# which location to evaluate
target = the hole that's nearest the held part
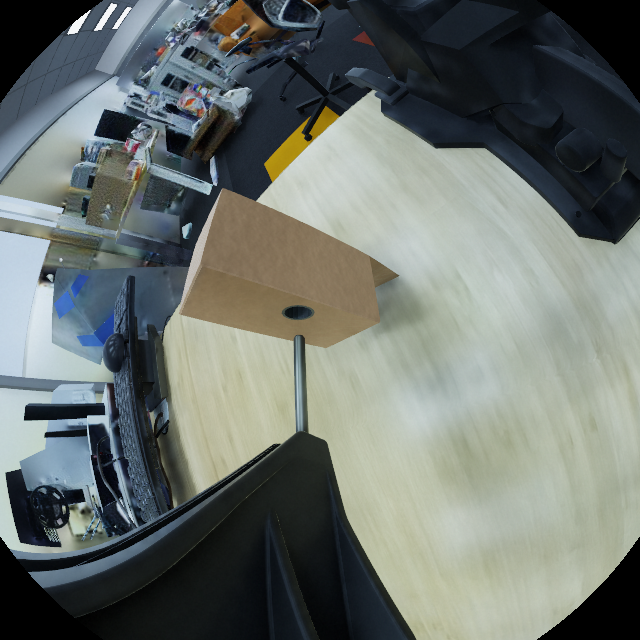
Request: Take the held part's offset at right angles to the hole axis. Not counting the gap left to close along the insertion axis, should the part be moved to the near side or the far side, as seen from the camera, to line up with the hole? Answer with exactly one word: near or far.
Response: near
